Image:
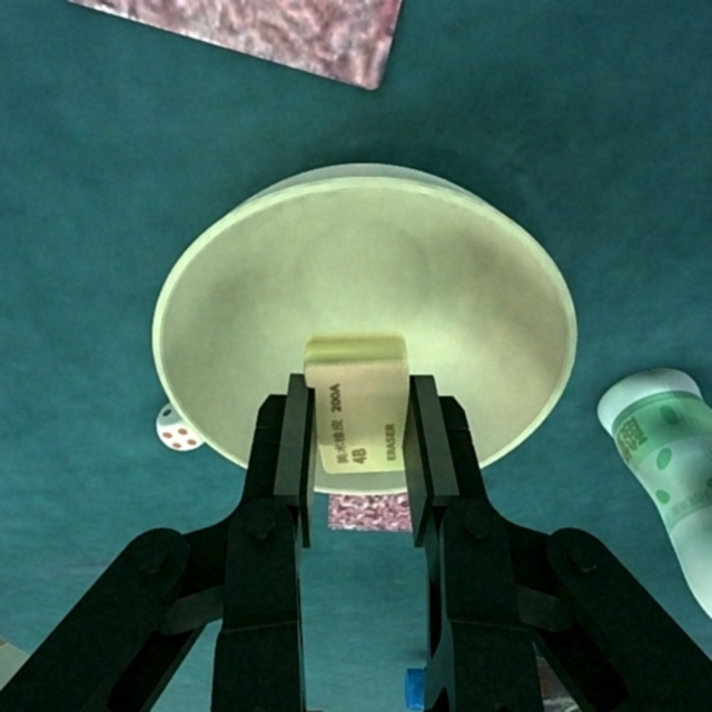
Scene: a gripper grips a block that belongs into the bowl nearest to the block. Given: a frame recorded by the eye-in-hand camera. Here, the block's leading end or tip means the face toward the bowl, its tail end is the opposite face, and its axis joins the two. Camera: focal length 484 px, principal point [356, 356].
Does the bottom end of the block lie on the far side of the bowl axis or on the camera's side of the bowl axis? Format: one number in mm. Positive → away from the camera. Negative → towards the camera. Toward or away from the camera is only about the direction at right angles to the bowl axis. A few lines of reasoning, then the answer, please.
Leading end at [360, 390], bowl at [363, 381]
Gap along the axis ≈ 2.2 mm
Pushed straight in, it lands at [360, 384]
Its miss has a component of 3.4 px away from the camera
Scale that way ≈ 2.52 px/mm
Offset = 3.4 / 2.52 = 1.3 mm
Final answer: 1.3
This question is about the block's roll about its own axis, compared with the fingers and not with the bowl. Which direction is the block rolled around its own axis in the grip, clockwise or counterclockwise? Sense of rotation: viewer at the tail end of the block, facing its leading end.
counterclockwise
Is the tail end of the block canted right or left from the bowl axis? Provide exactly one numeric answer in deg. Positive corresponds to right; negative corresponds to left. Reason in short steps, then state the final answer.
Leading end at [360, 390]
10 mm back along its center line: [361, 416]
If it were straight, that would be at [360, 417]
The difference has a component of 0.5 px right
At about 3.76 px/mm, that's 0.5 / 3.76 = 0.1 mm
Its tail end leans asin(0.1 / 10) = 1° that way, so its leading end points left
Final answer: 1
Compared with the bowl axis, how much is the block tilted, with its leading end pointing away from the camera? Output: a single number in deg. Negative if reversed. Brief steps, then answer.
If it were straight, the block would be seen about 45° from end-on
It's seen about 44° from end-on
Its tail end leans 45 - 44 = 1° towards the camera, so its leading end points away from the camera
Final answer: 1
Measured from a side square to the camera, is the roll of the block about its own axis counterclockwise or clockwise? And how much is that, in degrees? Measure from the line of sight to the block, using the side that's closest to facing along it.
counterclockwise, 3°
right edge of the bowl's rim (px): [560, 379]
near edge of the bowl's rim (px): [362, 189]
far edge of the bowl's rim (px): [364, 492]
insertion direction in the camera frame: [0.00, -0.66, 0.75]
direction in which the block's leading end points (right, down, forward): [-0.01, -0.64, 0.77]
